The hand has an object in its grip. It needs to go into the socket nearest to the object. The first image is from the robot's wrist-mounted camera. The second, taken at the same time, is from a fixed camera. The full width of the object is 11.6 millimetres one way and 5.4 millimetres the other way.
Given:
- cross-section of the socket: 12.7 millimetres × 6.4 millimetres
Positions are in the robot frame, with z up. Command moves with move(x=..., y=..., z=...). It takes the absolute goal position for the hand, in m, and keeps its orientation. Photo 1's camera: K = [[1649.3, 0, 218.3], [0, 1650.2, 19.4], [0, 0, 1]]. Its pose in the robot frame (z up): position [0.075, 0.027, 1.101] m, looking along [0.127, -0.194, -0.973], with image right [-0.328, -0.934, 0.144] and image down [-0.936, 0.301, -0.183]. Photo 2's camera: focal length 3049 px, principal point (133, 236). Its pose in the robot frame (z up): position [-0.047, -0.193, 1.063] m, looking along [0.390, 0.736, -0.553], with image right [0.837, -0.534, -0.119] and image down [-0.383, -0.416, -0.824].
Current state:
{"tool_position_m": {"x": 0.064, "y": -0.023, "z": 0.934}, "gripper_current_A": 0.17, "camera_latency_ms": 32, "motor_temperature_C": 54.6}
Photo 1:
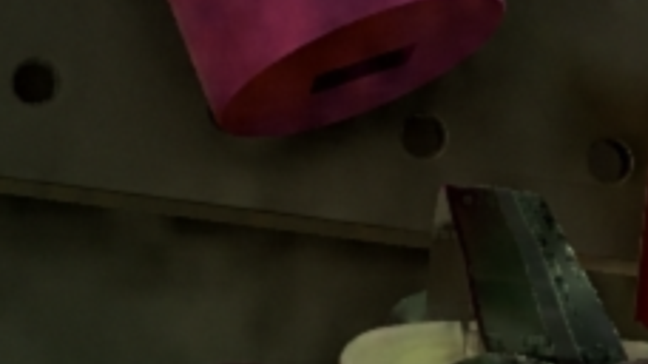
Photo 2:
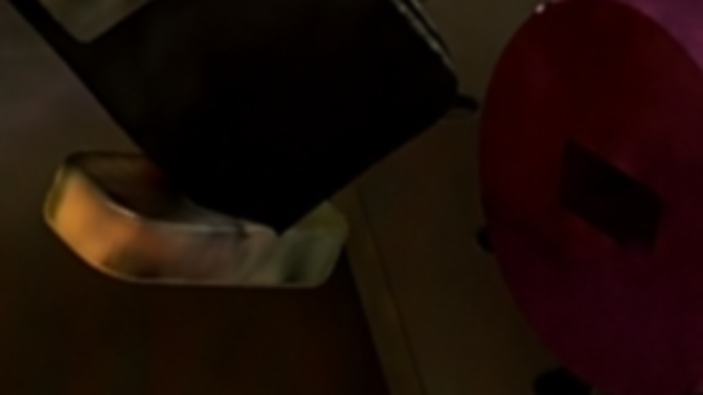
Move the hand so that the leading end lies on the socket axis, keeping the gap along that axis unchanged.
move(x=0.064, y=-0.028, z=0.933)
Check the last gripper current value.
0.17 A
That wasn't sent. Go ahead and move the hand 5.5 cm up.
move(x=0.064, y=-0.023, z=0.989)
